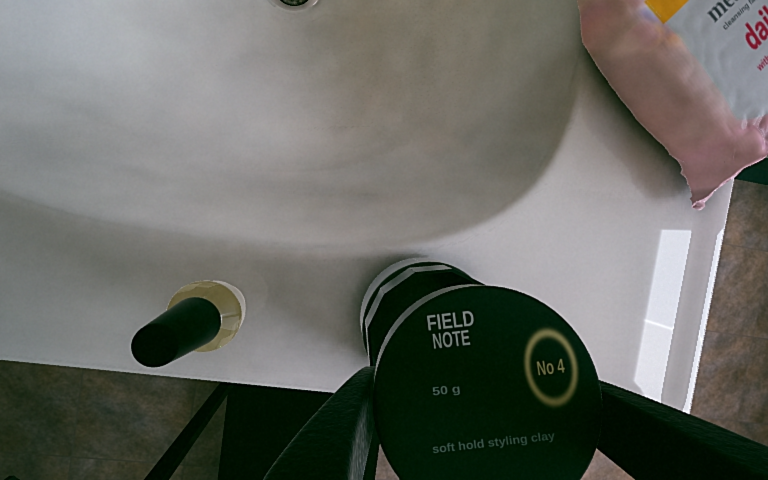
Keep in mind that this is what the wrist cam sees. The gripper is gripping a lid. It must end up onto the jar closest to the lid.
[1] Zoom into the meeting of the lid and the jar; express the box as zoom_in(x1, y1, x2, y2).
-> zoom_in(270, 120, 630, 480)
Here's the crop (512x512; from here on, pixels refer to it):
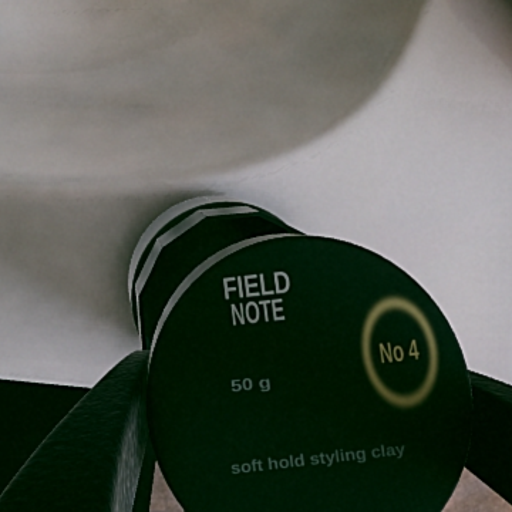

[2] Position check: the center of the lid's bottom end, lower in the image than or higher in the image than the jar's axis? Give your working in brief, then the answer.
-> Leading end at (288, 374), jar at (239, 313)
Gap along the axis ≈ 29.7 mm
Pushed straight on, it lands at (254, 331)
Its miss has a component of 19.2 px down in the image
Scale that way ≈ 3.07 px/mm
Offset = 19.2 / 3.07 = 6.3 mm
Answer: Lower

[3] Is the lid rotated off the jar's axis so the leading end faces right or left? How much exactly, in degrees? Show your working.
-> Leading end at (288, 374)
10 mm back along its center line: (298, 387)
If it were straight, that would be at (303, 393)
The difference has a component of 4.5 px left
At about 4.0 px/mm, that's 4.5 / 4.0 = 1.1 mm
Its rear end leans asin(1.1 / 10) = 6° that way, so its leading end points right
Answer: 6° right

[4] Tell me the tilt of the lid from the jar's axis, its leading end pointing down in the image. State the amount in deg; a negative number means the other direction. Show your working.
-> Leading end at (288, 374)
10 mm back along its center line: (298, 387)
If it were straight, that would be at (303, 393)
The difference has a component of 6.3 px up in the image
At about 4.05 px/mm, that's 6.3 / 4.05 = 1.6 mm
Its rear end leans asin(1.6 / 10) = 9° that way, so its leading end points down in the image
Answer: 9
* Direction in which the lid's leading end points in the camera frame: [0.00, 0.11, 0.99]
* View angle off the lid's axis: 21°
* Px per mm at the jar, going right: 3.1
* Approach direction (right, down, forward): [-0.11, -0.05, 0.99]
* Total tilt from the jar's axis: 11°
